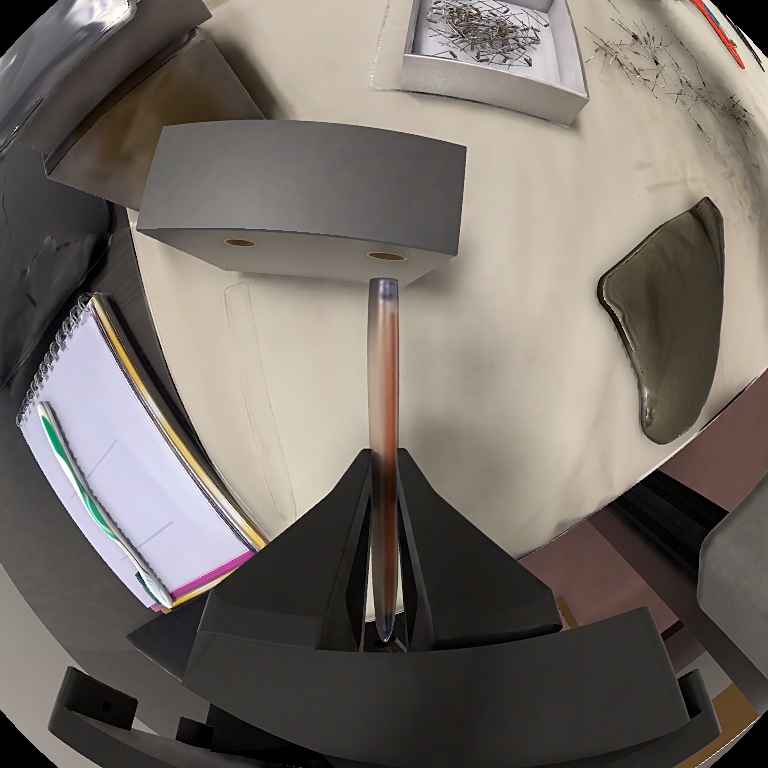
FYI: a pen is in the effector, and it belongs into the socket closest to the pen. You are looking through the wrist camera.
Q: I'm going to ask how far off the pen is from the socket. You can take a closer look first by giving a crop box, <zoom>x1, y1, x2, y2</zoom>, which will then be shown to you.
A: <zoom>300, 230, 490, 420</zoom>
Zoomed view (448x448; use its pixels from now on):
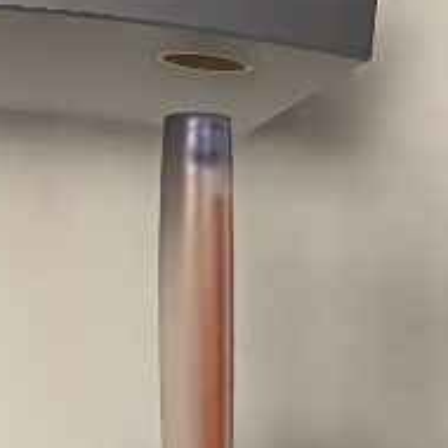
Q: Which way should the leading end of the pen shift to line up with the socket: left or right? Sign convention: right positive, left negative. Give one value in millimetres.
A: +0.1
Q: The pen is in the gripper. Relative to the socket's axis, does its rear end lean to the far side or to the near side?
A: Near side
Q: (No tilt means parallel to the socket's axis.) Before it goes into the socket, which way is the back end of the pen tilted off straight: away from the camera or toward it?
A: The back end is tilted 4° toward the camera.
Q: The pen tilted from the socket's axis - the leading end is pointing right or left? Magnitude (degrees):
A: 7° left
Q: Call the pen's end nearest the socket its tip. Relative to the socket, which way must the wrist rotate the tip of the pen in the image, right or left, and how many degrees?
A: Right, 7 degrees
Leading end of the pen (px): [197, 117]
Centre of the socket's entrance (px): [204, 62]
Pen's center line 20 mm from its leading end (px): [197, 262]
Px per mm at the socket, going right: 7.4
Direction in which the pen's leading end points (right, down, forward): [0.00, -1.00, -0.09]
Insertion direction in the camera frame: [0.12, -0.98, -0.15]
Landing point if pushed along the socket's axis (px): [203, 65]
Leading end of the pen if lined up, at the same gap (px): [197, 116]
